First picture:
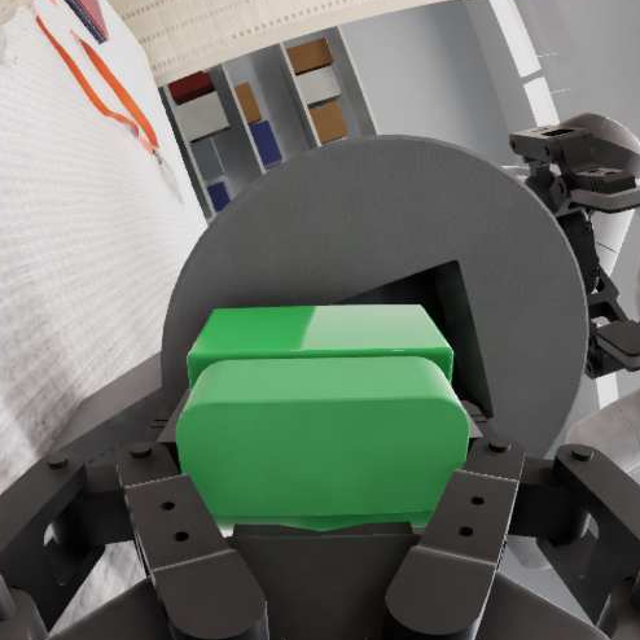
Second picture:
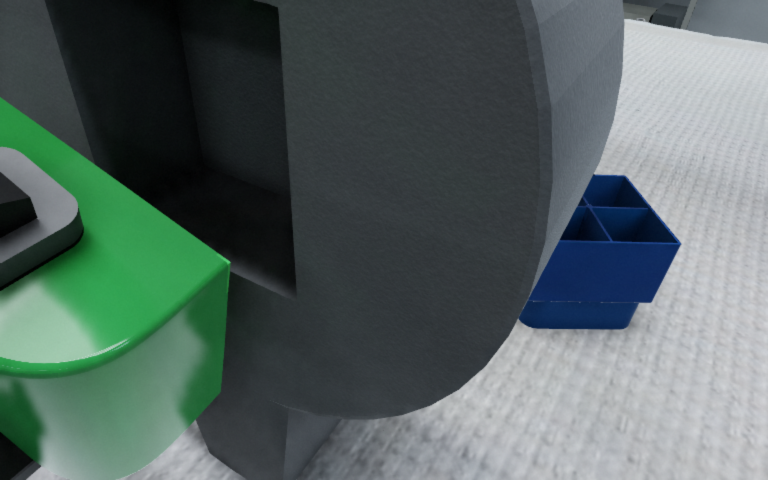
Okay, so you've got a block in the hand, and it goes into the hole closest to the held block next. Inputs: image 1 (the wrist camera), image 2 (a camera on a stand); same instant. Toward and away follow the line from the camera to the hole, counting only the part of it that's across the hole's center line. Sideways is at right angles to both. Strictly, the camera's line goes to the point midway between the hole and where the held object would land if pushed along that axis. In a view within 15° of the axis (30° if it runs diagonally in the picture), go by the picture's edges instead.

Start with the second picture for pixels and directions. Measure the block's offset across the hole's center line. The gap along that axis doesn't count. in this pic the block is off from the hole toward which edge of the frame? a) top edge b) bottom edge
b

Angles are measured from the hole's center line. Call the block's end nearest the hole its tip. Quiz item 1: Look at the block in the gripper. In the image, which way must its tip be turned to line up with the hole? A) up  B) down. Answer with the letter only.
B

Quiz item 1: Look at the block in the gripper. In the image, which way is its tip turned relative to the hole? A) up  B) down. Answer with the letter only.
A

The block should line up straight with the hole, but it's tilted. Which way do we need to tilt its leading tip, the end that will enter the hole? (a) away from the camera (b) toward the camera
a

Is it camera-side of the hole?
No.

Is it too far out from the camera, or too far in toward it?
Too far out from the camera, 22.7 mm.

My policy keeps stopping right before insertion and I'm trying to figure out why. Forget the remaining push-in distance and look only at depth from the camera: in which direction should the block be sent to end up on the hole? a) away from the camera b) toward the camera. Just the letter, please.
b

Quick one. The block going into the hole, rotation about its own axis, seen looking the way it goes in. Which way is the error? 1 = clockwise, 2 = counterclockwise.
1
